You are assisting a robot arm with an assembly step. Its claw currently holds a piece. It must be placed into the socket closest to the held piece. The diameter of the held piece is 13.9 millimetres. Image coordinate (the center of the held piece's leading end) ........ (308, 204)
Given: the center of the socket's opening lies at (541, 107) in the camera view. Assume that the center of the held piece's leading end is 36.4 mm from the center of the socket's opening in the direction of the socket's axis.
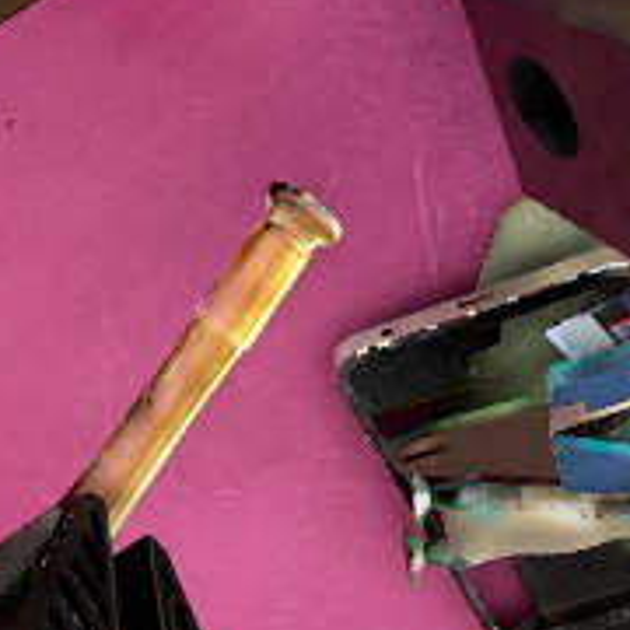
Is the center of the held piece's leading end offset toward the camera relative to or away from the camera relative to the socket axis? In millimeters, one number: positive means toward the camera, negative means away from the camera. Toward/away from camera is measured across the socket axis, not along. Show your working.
Leading end at (308, 204), socket at (541, 107)
Gap along the axis ≈ 36.4 mm
Pushed straight in, it lands at (505, 102)
Its miss has a component of 29.6 px away from the camera
Scale that way ≈ 2.51 px/mm
Offset = 29.6 / 2.51 = 11.8 mm
Answer: -11.8
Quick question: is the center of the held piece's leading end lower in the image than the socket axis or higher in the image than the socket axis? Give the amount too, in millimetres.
higher, 3.1 mm
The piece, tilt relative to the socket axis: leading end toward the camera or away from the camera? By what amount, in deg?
away, 8 deg
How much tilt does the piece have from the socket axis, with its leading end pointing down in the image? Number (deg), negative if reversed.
-26
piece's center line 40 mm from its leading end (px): (145, 436)
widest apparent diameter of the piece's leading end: 88 px
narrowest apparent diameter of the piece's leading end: 25 px
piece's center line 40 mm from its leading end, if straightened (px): (64, 329)
